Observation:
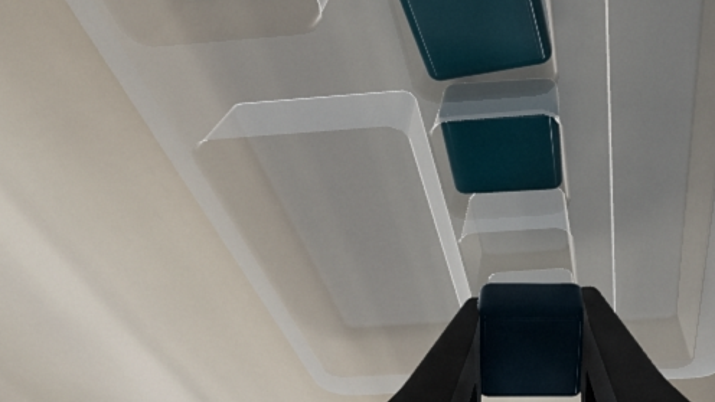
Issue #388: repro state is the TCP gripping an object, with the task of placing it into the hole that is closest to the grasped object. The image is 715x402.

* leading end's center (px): (530, 320)
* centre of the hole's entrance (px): (520, 269)
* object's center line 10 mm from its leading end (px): (531, 359)
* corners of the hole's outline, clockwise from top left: (455, 235), (571, 228), (577, 299), (474, 305)
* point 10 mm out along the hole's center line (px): (518, 315)
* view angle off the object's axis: 41°
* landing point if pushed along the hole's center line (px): (530, 295)
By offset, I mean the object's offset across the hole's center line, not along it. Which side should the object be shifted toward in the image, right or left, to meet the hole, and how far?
Left, 2.3 mm
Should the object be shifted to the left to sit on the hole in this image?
Yes
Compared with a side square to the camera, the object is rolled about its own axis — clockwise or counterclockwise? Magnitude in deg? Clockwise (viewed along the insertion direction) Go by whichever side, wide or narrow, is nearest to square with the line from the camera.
clockwise, 2°
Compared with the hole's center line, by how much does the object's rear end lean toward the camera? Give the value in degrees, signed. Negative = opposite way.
+18
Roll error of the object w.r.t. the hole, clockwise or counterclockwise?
clockwise
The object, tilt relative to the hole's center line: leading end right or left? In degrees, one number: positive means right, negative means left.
-1
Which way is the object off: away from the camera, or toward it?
away
